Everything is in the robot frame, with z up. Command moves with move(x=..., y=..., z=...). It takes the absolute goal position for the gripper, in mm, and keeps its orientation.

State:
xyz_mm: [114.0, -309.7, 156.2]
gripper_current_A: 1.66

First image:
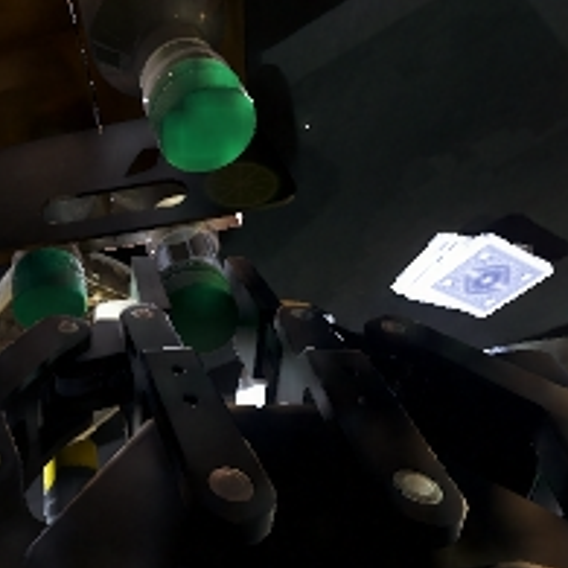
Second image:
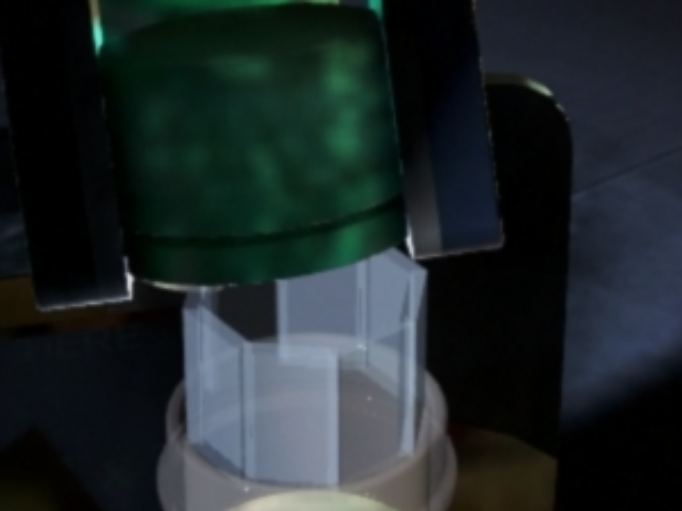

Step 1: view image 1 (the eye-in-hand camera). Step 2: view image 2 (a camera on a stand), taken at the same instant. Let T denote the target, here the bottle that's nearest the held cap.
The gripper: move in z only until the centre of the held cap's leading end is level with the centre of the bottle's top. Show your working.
Now at [114.0, -309.7, 156.2]
Move by [0.0, 0.0, -5.6]
x: 114.0 + 0.0 = 114.0
y: -309.7 + 0.0 = -309.7
z: 156.2 - 5.6 = 150.6
=> move(x=114.0, y=-309.7, z=150.6)
